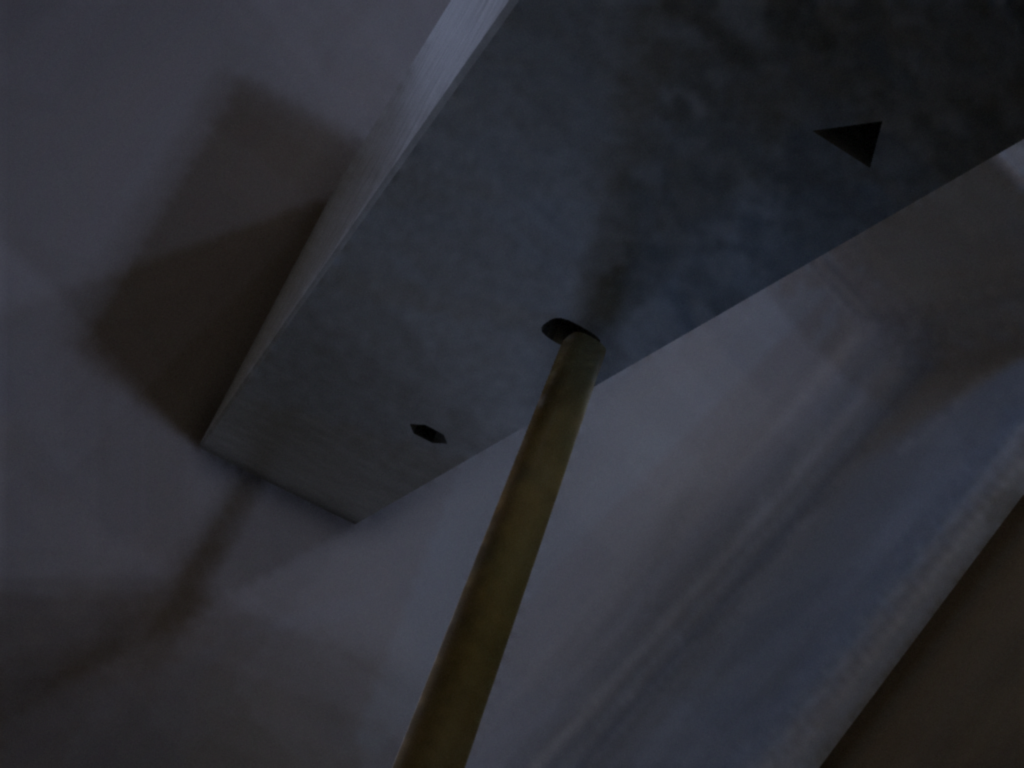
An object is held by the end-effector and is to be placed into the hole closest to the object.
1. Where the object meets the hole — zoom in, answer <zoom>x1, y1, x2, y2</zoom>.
<zoom>430, 210, 770, 550</zoom>
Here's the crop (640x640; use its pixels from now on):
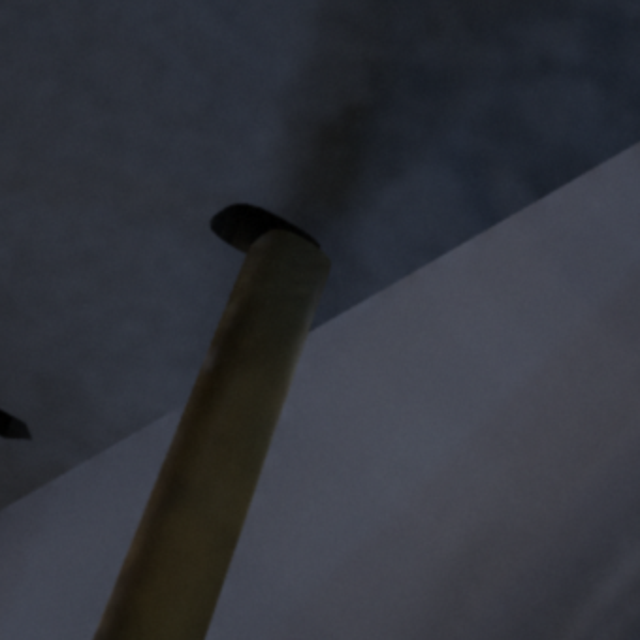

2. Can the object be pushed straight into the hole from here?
Not yet. Swing the object's back end 12.1 degrees away from the viewer, pivoting on its leading end. Shift the object 1.6 mm to the left and 2.4 mm away from the viewer. Then guide it straight in.
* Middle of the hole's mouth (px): (264, 237)
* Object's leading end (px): (289, 258)
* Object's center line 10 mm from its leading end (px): (233, 409)
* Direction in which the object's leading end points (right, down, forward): [0.31, -0.76, 0.58]
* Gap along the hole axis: 1.8 mm
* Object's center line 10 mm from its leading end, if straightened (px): (222, 426)
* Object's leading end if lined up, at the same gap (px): (253, 266)
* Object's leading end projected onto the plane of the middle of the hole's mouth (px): (300, 229)
